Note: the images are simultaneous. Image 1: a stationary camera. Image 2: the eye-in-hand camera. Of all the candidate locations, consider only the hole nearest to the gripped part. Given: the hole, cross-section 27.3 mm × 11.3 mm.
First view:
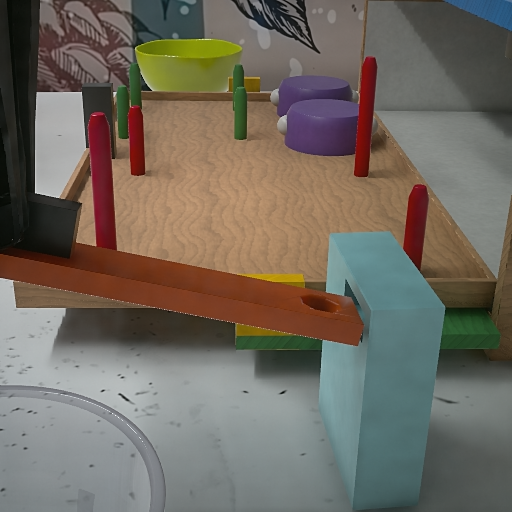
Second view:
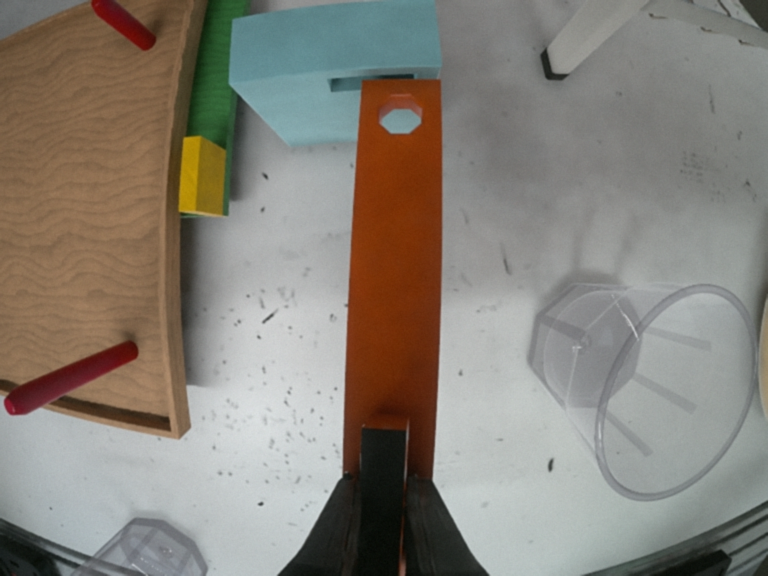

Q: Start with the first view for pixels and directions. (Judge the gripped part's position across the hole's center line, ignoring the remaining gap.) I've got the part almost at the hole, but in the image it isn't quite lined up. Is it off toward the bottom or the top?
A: bottom

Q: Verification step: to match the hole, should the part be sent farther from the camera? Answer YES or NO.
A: YES

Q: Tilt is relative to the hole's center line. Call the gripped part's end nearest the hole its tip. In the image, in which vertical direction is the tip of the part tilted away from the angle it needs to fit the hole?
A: Down

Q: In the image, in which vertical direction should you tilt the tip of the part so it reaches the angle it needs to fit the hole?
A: Up

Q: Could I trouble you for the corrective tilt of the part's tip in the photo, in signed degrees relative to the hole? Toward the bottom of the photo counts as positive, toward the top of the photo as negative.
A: -13°
